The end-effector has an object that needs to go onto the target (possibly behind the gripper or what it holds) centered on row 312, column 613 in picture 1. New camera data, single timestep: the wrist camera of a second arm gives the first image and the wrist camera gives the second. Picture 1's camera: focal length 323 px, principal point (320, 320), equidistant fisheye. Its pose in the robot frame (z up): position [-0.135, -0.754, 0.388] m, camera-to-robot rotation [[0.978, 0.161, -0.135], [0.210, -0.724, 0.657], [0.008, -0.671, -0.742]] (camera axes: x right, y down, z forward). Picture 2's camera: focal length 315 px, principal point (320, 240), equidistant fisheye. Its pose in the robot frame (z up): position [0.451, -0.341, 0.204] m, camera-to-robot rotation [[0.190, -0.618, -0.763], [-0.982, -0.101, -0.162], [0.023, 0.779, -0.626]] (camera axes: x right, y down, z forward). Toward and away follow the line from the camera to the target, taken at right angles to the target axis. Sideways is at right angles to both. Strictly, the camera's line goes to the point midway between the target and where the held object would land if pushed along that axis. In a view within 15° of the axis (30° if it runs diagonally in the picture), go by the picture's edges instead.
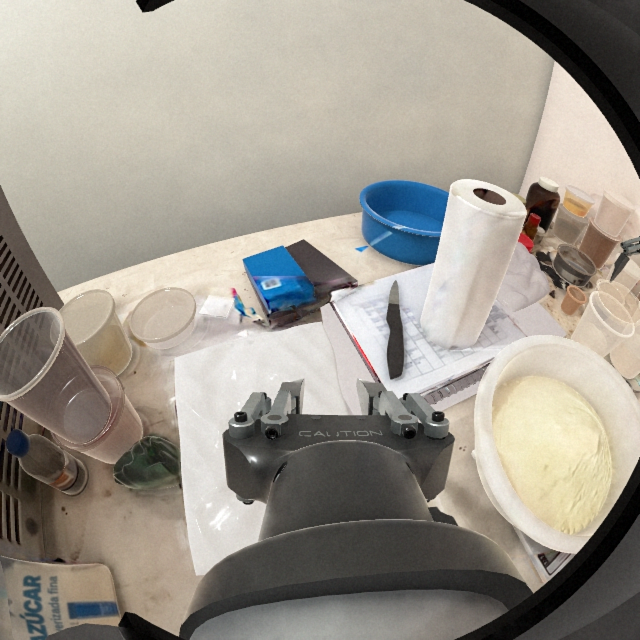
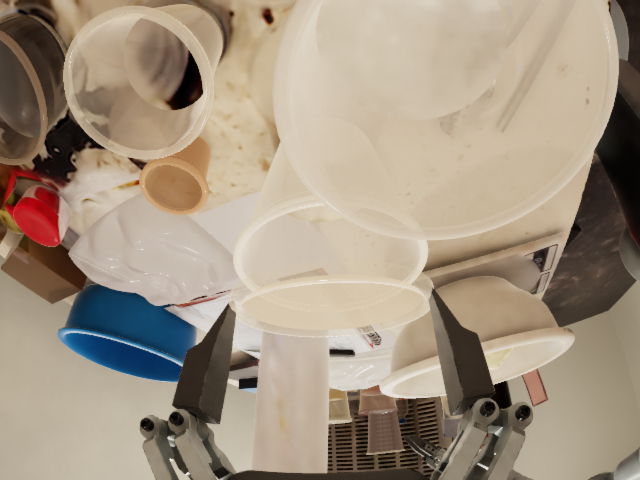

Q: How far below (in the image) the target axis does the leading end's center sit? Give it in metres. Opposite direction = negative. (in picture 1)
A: -0.001

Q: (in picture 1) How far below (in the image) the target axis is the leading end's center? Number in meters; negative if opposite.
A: -0.001

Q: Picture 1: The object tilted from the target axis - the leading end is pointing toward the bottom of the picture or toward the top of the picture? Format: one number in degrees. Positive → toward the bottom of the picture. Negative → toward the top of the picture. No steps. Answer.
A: 4

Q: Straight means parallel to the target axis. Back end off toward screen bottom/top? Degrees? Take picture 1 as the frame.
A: Toward screen top, 4°

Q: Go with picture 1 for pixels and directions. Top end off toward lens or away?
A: toward

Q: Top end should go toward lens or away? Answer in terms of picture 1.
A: away
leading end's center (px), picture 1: (618, 304)
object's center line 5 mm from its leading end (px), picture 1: (620, 302)
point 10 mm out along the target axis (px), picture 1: (616, 308)
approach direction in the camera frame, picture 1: [-0.01, 0.67, 0.74]
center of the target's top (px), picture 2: (331, 270)
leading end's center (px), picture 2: (332, 303)
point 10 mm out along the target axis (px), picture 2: (332, 286)
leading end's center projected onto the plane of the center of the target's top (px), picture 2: (330, 271)
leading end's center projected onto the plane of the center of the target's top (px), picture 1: (613, 312)
